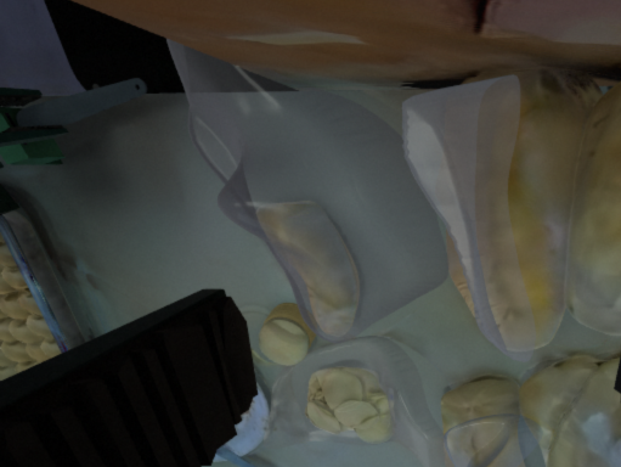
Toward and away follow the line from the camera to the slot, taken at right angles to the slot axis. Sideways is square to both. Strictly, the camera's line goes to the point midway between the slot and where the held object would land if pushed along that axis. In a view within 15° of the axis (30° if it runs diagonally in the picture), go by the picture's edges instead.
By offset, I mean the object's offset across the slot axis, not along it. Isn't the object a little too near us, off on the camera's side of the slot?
No
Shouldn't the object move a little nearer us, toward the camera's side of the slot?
Yes
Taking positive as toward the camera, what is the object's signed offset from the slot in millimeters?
-5 mm
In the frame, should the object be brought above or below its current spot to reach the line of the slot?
Below
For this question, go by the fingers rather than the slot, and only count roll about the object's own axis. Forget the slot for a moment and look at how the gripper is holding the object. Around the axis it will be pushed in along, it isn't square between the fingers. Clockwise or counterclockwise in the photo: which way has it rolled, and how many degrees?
clockwise, 7 degrees
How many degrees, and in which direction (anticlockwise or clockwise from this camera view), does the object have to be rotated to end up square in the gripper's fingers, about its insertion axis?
7°, anticlockwise
